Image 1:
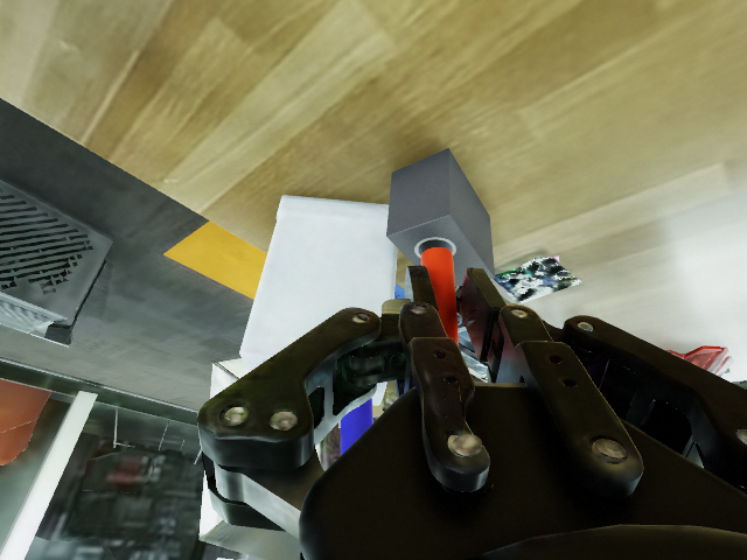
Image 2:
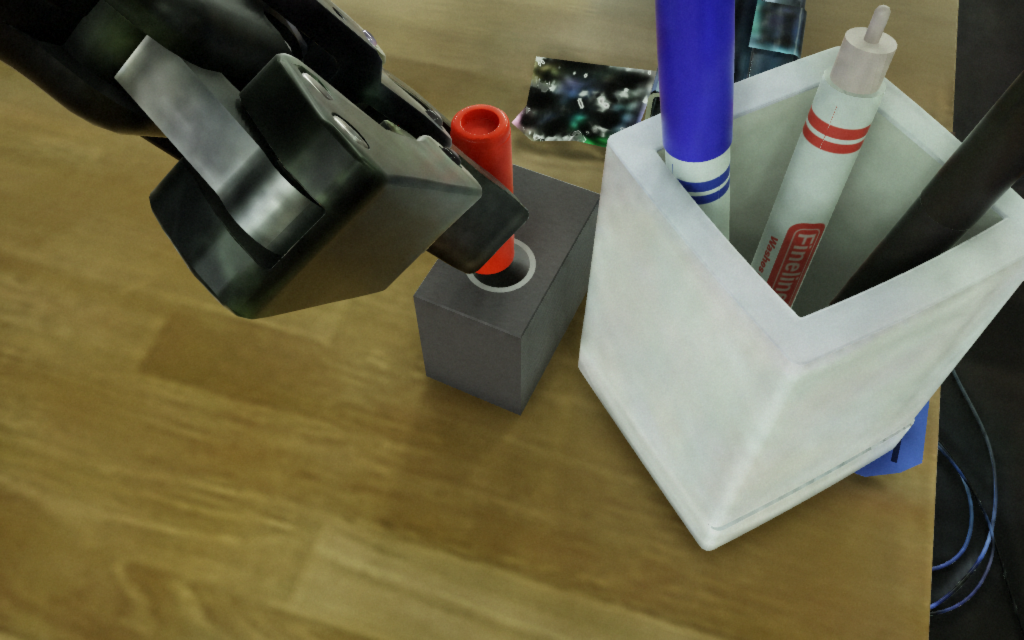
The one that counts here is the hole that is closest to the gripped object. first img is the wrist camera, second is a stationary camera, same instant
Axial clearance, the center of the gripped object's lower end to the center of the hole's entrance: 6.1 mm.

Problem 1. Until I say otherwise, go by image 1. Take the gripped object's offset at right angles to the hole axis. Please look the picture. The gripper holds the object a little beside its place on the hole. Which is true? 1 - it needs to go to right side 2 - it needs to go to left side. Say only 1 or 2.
2
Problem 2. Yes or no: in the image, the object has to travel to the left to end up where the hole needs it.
Yes
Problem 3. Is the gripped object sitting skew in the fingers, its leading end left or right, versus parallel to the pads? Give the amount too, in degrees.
0°
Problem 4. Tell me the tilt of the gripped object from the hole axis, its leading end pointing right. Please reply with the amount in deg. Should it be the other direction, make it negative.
-3
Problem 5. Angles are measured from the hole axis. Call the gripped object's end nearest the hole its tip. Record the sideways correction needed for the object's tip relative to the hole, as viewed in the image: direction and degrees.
Right, 3°
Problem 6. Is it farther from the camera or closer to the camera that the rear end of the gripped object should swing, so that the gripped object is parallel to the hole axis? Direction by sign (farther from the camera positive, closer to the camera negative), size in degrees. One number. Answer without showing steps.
-1
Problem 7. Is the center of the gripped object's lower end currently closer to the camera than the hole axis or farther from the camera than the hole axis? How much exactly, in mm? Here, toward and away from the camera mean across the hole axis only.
Closer, 3.6 mm
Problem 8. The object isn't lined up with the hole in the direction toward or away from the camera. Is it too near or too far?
Too near
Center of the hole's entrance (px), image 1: (435, 250)
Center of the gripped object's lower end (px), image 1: (436, 256)
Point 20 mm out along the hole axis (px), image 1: (434, 286)
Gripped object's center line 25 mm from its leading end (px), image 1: (439, 304)
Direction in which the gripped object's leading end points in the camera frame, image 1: [0.04, -0.86, 0.51]
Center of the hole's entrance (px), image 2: (500, 263)
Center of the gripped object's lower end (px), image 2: (487, 254)
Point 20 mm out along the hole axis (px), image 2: (498, 214)
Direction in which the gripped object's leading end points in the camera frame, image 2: [0.01, 0.61, 0.79]
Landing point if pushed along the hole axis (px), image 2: (487, 268)
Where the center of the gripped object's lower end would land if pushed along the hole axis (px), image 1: (436, 245)
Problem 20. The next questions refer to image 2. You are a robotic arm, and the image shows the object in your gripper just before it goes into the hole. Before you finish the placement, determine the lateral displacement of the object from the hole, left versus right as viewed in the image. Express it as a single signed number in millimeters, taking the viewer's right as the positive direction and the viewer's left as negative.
-3.4 mm
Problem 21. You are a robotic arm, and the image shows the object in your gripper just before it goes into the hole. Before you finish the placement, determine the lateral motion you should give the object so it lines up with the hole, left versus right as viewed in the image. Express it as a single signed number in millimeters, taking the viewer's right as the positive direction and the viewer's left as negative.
+3.4 mm
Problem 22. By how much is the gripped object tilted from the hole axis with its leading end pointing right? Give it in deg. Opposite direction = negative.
0
